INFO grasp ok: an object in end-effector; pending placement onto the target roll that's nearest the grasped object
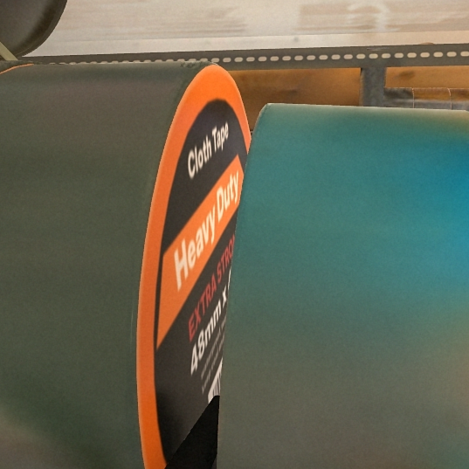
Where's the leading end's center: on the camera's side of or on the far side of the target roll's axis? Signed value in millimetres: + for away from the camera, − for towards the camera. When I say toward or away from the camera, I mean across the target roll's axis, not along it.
6.3
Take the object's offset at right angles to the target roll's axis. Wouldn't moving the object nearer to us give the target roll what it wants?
Yes
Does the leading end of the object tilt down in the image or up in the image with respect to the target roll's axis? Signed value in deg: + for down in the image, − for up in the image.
-0.8
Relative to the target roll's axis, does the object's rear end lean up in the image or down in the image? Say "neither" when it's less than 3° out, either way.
neither
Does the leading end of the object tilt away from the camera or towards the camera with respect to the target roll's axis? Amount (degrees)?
towards, 4.9°
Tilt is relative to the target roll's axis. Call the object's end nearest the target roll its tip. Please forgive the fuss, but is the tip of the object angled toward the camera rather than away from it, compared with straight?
Yes
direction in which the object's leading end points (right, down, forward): [-0.99, -0.07, 0.13]
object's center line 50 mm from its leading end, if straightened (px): (436, 342)
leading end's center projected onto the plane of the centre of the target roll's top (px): (222, 325)
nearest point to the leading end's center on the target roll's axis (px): (251, 293)
